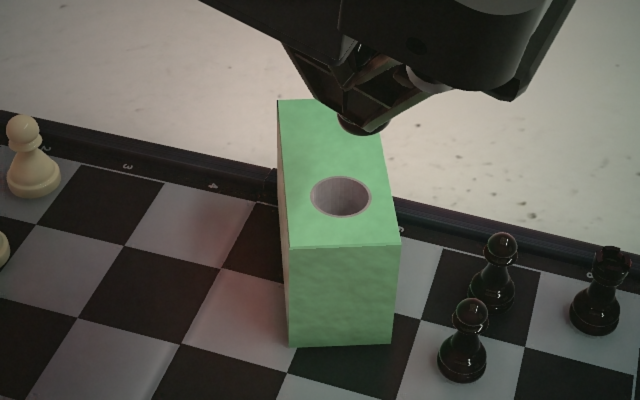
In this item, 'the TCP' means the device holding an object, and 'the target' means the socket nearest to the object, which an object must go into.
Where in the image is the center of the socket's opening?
(340, 196)

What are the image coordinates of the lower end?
(365, 115)

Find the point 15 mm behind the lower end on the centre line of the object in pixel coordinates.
(356, 68)

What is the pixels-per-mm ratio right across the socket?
4.2

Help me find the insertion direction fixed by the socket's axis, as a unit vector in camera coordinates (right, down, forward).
[-0.02, 0.73, 0.68]

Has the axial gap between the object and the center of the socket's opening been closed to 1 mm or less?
no

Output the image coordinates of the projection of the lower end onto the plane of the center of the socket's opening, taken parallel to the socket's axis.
(359, 205)

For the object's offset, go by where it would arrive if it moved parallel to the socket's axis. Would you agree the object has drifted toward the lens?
Yes

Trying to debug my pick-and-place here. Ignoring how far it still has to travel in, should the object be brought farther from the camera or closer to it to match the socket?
Farther

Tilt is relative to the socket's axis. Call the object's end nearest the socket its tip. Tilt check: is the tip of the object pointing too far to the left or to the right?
right

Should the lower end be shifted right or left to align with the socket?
left

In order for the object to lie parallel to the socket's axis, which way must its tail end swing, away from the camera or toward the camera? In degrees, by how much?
away, 12 degrees

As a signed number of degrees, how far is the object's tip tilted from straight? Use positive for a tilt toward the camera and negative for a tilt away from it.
-12°

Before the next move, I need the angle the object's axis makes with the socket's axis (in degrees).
15 degrees
